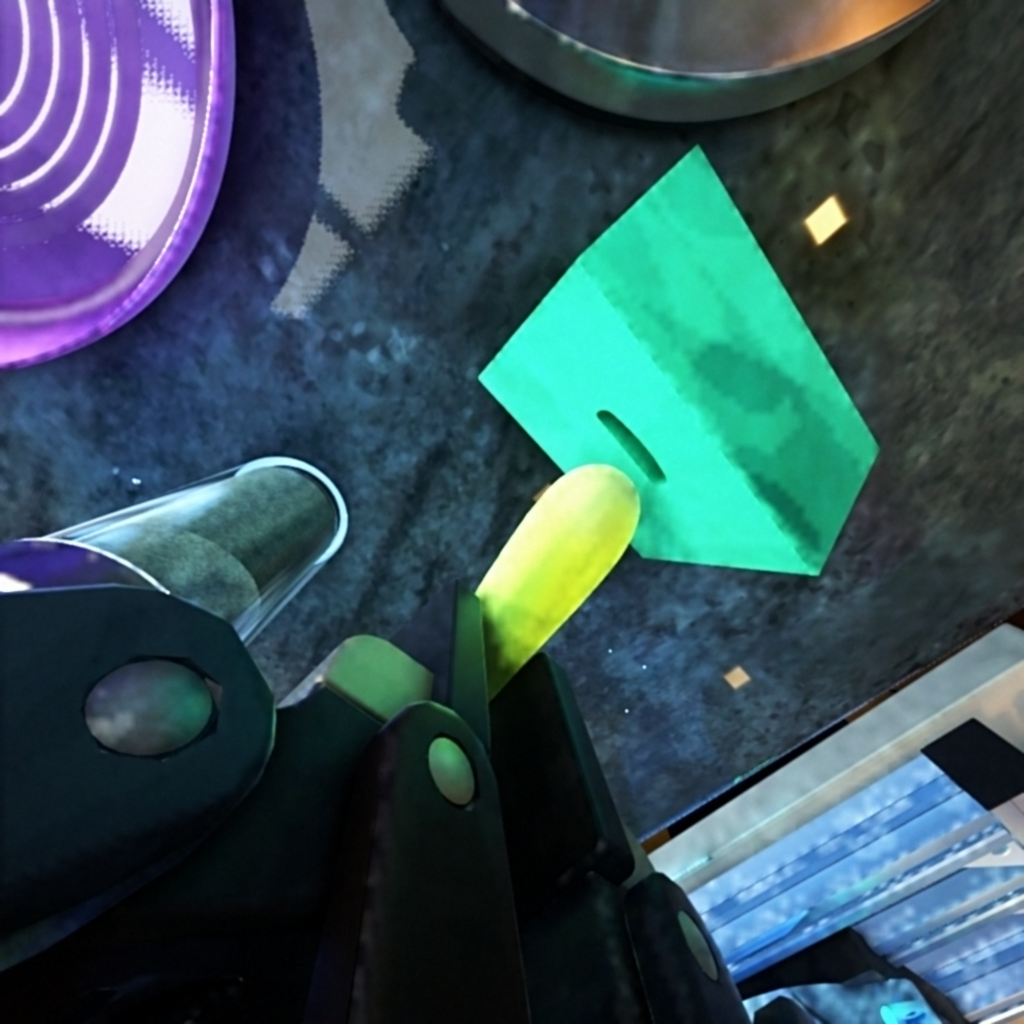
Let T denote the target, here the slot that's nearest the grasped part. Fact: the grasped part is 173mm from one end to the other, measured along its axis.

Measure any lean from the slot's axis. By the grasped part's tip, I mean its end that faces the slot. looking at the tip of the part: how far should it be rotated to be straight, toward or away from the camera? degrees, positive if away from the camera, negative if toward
+9°

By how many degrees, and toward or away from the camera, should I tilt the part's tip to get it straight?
9 degrees, away from the camera.

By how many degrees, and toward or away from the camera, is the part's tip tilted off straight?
9 degrees, toward the camera.

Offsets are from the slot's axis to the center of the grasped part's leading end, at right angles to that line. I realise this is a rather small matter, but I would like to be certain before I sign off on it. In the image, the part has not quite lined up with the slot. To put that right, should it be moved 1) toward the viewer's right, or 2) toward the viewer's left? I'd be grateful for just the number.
2

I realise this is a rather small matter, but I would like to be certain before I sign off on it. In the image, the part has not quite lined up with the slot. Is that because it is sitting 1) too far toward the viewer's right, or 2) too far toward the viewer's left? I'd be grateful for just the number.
1

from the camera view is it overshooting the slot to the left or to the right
to the right
